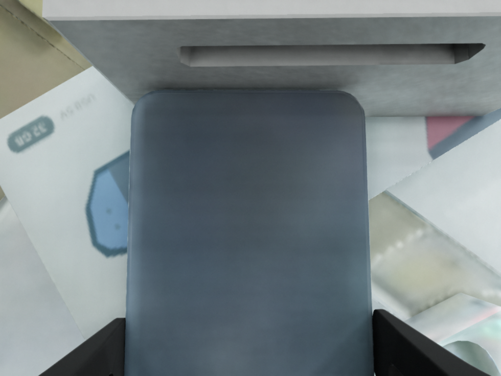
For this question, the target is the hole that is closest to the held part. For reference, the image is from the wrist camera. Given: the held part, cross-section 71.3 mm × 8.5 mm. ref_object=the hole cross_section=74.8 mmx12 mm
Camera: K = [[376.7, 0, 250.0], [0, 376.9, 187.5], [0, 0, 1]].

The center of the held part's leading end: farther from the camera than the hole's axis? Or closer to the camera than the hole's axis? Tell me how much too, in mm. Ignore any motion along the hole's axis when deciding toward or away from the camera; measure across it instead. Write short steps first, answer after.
Leading end at [248, 92], hole at [326, 55]
Gap along the axis ≈ 1.4 mm
Pushed straight in, it lands at [248, 87]
Its miss has a component of 28.5 px farther from the camera
Scale that way ≈ 1.36 px/mm
Offset = 28.5 / 1.36 = 21.0 mm
Answer: farther, 21.0 mm
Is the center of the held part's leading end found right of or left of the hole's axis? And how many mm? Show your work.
Leading end at [248, 92], hole at [326, 55]
Gap along the axis ≈ 1.4 mm
Pushed straight in, it lands at [248, 87]
Its miss has a component of 78.0 px left
Scale that way ≈ 3.57 px/mm
Offset = 78.0 / 3.57 = 21.8 mm
Answer: left, 21.8 mm
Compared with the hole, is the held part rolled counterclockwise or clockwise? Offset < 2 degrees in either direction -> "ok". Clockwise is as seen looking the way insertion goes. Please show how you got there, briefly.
Across its leading end, its midline runs from [146, 92] to [349, 92]
Matched to the hole, that would run from [147, 92] to [349, 91]
So it's rolled about 1° clockwise
Answer: ok
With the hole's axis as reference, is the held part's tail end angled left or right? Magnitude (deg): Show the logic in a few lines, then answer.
Leading end at [248, 92]
50 mm back along its center line: [249, 255]
If it were straight, that would be at [249, 254]
The difference has a component of 0.5 px left
At about 3.32 px/mm, that's 0.5 / 3.32 = 0.2 mm
Its tail end leans asin(0.2 / 50) = 0° that way
Answer: 0 degrees
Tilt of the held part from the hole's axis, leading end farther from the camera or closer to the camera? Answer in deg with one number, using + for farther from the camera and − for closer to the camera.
1
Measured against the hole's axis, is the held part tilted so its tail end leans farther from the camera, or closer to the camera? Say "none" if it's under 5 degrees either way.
none
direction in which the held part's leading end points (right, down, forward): [0.00, -1.00, 0.10]
